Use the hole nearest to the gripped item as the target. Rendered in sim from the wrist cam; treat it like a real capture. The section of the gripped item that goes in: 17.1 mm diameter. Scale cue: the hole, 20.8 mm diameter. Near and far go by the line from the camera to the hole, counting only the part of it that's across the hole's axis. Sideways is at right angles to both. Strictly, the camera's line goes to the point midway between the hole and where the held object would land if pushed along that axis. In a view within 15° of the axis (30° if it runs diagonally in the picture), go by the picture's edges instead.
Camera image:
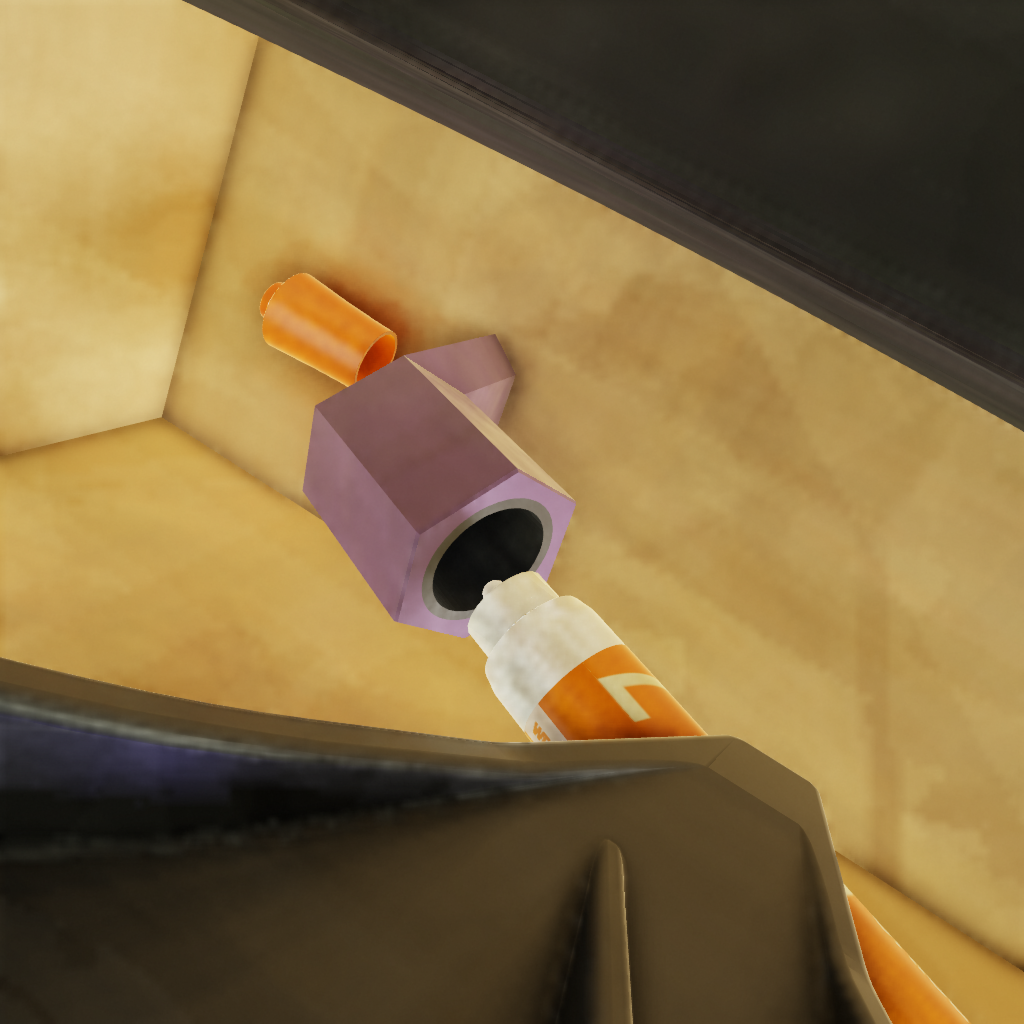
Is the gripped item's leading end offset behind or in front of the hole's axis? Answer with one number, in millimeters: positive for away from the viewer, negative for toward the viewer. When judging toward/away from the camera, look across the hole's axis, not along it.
-10.9
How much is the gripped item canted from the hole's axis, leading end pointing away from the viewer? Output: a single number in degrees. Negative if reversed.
-7.4
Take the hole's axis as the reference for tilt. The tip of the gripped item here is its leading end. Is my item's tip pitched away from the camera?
No.
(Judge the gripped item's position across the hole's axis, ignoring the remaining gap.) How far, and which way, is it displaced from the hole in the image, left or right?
2.4 mm left
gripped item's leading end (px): (488, 584)
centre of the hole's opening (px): (489, 561)
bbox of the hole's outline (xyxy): [432, 508, 543, 611]
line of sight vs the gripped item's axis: 64.0 degrees
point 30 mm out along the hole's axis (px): (608, 698)
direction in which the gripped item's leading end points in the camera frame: [-0.59, -0.65, 0.48]
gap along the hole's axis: 10.2 mm
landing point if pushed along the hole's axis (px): (450, 539)
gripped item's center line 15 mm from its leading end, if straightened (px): (550, 658)
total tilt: 7.4 degrees
